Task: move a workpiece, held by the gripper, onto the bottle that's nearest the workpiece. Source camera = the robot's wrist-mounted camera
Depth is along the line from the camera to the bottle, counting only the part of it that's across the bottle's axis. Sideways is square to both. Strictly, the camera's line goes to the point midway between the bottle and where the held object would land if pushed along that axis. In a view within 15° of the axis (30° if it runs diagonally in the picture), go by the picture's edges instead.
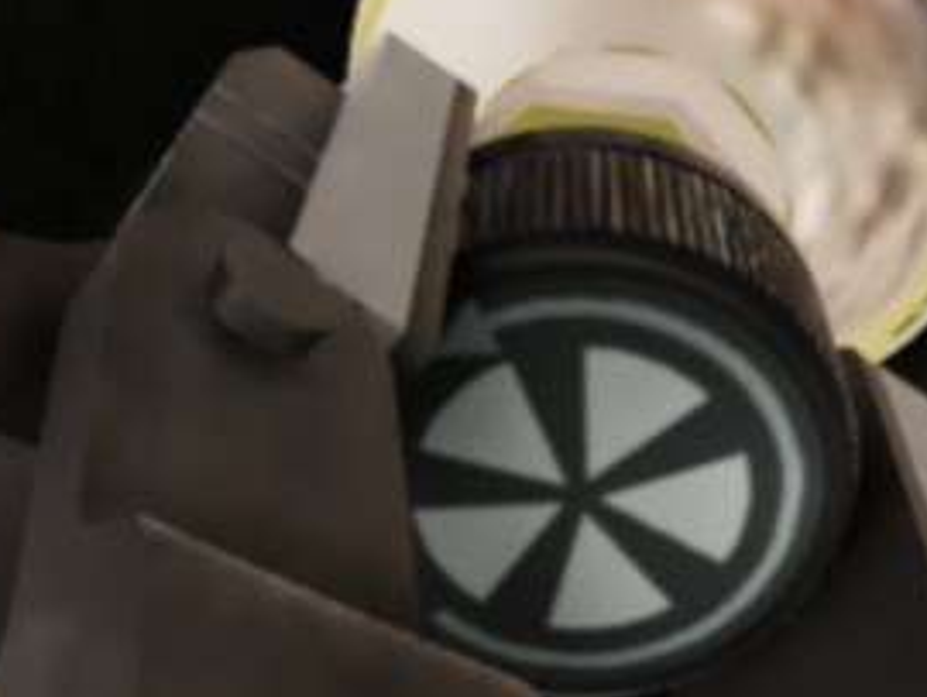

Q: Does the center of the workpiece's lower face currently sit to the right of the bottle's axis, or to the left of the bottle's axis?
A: Right
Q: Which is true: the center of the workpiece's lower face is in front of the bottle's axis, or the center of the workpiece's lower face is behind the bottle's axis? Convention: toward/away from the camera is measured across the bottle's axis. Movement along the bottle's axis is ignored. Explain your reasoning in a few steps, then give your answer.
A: Leading end at [579, 356], bottle at [588, 269]
Gap along the axis ≈ 4.0 mm
Pushed straight on, it lands at [590, 335]
Its miss has a component of 57.7 px away from the viewer
Scale that way ≈ 14.12 px/mm
Offset = 57.7 / 14.12 = 4.1 mm
Answer: Behind
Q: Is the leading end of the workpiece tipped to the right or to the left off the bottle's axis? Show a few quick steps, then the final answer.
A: Leading end at [579, 356]
10 mm back along its center line: [580, 437]
If it were straight, that would be at [549, 418]
The difference has a component of 36.6 px to the right
At about 17.1 px/mm, that's 36.6 / 17.1 = 2.1 mm
Its rear end leans asin(2.1 / 10) = 12° that way, so its leading end points to the left
Answer: Left
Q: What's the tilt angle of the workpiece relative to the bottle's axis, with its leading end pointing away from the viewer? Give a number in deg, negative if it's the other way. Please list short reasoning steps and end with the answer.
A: Leading end at [579, 356]
10 mm back along its center line: [580, 437]
If it were straight, that would be at [549, 418]
The difference has a component of 4.8 px away from the viewer
At about 15.32 px/mm, that's 4.8 / 15.32 = 0.3 mm
Its rear end leans asin(0.3 / 10) = 2° that way, so its leading end points toward the viewer
Answer: -2
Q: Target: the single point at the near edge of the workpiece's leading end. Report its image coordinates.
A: [690, 147]
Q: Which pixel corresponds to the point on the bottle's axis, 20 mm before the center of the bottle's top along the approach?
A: [525, 384]
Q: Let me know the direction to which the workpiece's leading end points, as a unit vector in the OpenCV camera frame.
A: [-0.02, -0.38, 0.92]
